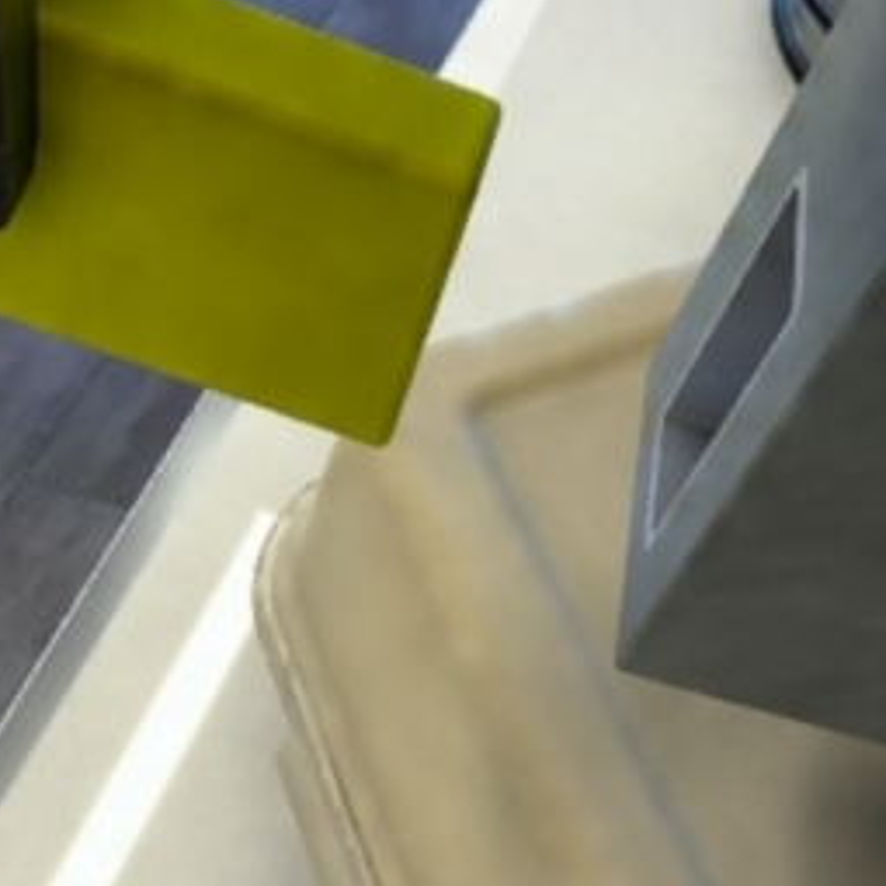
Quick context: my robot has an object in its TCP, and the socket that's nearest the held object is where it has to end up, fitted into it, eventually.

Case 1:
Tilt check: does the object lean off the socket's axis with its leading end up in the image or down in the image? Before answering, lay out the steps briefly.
Leading end at (444, 286)
30 mm back along its center line: (108, 163)
If it were straight, that would be at (100, 179)
The difference has a component of 17.9 px up in the image
At about 12.37 px/mm, that's 17.9 / 12.37 = 1.4 mm
Its rear end leans asin(1.4 / 30) = 3° that way, so its leading end points down in the image
Answer: Down
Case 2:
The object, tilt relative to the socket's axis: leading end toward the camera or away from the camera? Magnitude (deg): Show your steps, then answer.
If it were straight, the object would be seen about 86° from end-on
It's seen about 89° from end-on
Its rear end leans 89 - 86 = 3° away from the camera, so its leading end points toward the camera
Answer: Toward, 3 deg
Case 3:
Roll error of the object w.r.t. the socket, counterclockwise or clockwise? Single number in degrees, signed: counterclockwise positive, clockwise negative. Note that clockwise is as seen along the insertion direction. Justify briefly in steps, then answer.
Across its leading end, its midline runs from (401, 409) to (494, 140)
Matched to the socket, that would run from (405, 396) to (490, 154)
So it's rolled about 7° counterclockwise
Answer: 7
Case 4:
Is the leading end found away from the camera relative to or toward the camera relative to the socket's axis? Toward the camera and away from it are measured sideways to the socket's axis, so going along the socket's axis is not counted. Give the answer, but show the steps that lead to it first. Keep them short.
Leading end at (444, 286), socket at (720, 370)
Gap along the axis ≈ 26.5 mm
Pushed straight in, it lands at (730, 374)
Its miss has a component of 11.4 px toward the camera
Scale that way ≈ 2.74 px/mm
Offset = 11.4 / 2.74 = 4.2 mm
Answer: Toward
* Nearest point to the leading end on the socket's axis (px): (441, 284)
